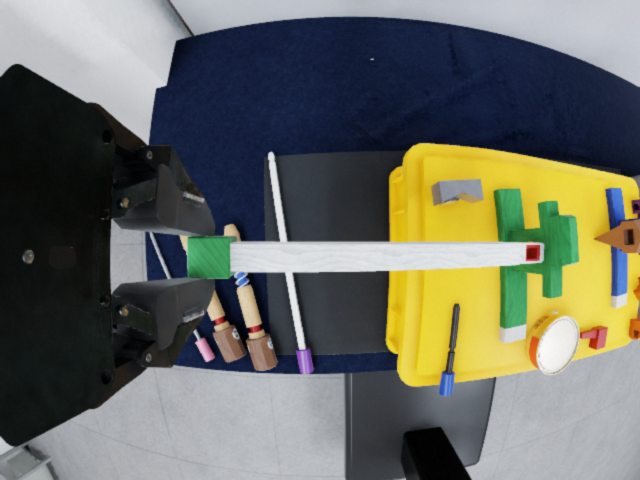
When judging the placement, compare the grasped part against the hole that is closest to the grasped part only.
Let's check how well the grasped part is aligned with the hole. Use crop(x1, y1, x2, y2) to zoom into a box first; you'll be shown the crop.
crop(430, 140, 640, 350)
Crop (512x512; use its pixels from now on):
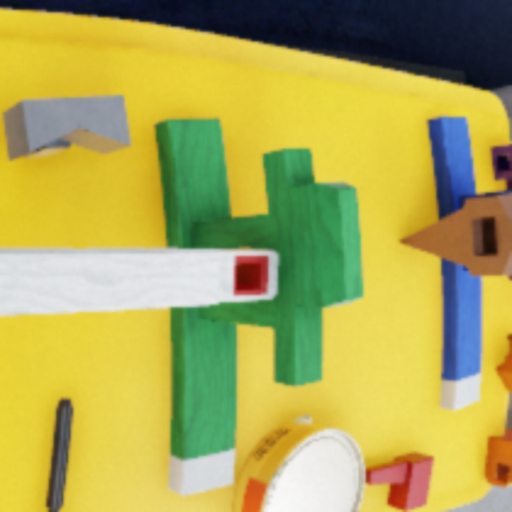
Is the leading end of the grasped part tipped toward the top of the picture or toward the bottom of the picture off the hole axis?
Down
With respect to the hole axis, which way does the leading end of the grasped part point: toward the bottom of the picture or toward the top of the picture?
Down
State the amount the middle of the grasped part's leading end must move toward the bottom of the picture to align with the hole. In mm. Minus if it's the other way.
-0.3
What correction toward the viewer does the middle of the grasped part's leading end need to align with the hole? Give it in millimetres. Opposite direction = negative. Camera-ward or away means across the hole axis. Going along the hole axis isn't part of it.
-2.2
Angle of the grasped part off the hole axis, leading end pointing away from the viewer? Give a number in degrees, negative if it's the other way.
10
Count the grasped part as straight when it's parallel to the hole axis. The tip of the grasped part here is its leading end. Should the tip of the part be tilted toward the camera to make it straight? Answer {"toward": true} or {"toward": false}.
{"toward": true}
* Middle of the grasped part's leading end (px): [266, 273]
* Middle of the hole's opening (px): [484, 236]
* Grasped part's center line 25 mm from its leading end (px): [224, 274]
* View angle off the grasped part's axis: 41 degrees
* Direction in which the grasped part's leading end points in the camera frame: [0.99, 0.00, 0.12]
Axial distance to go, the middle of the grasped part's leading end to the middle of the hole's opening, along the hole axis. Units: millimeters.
Unclear at this size: probably 154 to 198 mm. A closer look would settle it.
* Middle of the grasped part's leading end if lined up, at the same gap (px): [262, 272]
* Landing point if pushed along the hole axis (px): [487, 236]
